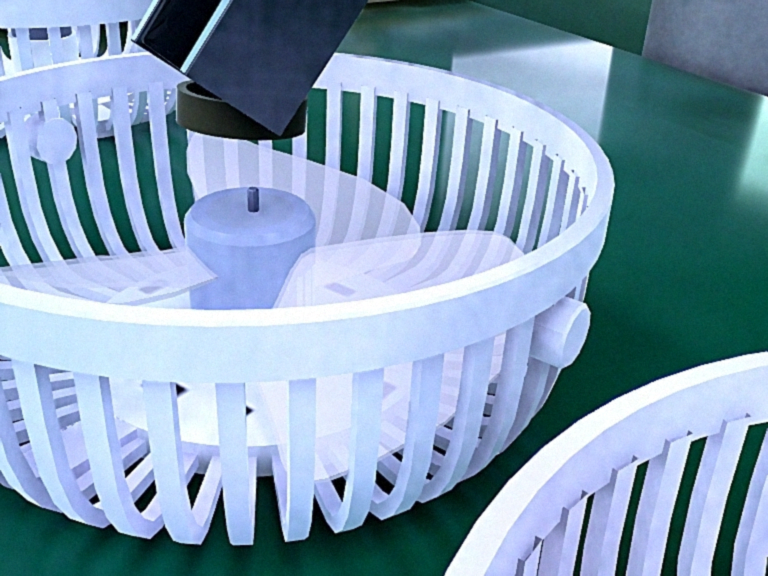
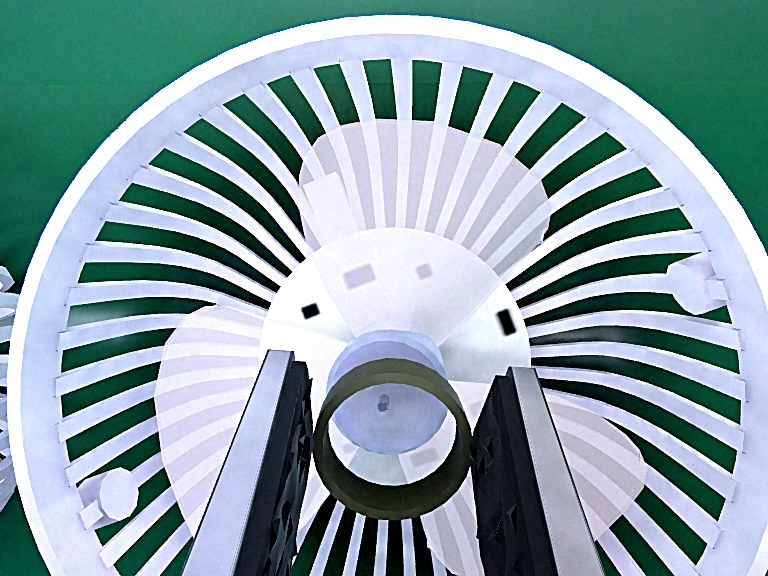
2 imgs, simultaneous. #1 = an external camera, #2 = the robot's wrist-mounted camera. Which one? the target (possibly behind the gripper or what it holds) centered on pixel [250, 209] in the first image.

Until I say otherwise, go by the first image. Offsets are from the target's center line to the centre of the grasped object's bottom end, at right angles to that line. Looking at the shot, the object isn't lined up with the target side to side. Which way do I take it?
Right
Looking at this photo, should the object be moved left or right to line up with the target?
It should be moved right.
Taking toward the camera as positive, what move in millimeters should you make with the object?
2.0 mm
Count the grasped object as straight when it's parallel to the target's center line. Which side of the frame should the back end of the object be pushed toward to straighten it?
Left
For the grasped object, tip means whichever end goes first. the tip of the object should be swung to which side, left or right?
right
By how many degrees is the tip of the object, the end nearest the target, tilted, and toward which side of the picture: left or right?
5° to the left
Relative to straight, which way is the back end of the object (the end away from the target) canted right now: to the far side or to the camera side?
Far side
